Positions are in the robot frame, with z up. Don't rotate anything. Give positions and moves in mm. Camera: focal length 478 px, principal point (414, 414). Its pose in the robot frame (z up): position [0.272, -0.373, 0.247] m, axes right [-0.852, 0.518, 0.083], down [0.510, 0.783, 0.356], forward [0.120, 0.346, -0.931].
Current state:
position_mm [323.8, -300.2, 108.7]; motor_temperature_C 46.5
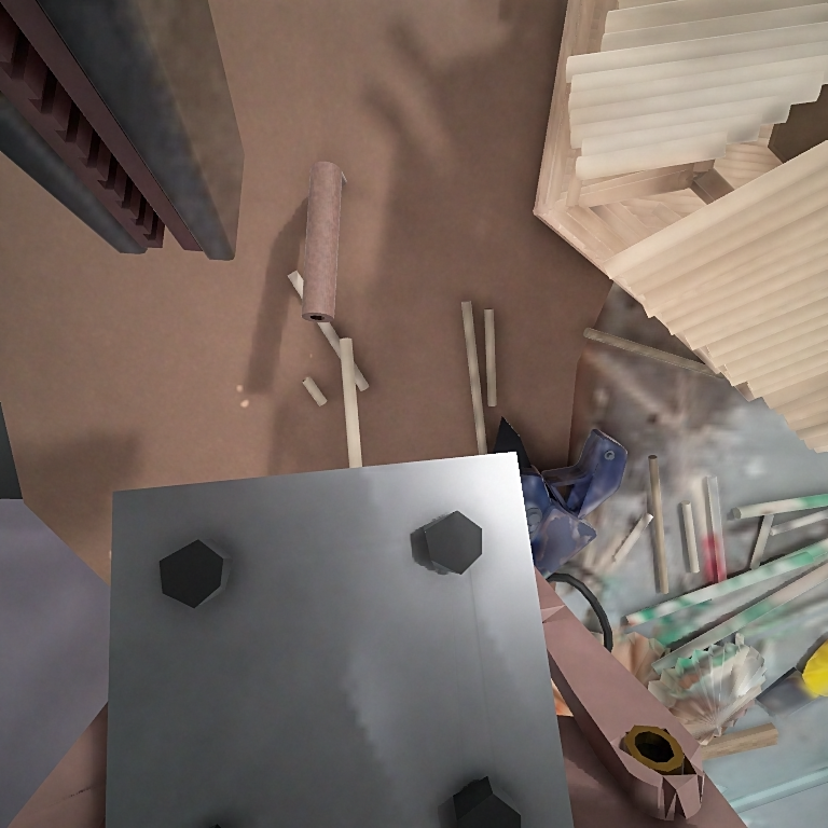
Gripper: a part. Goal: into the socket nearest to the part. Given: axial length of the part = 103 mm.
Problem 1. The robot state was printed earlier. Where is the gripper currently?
[323.8, -300.2, 108.7]
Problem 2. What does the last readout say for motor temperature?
46.5 C
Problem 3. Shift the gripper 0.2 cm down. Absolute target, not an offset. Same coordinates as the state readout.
[323.8, -300.2, 106.7]
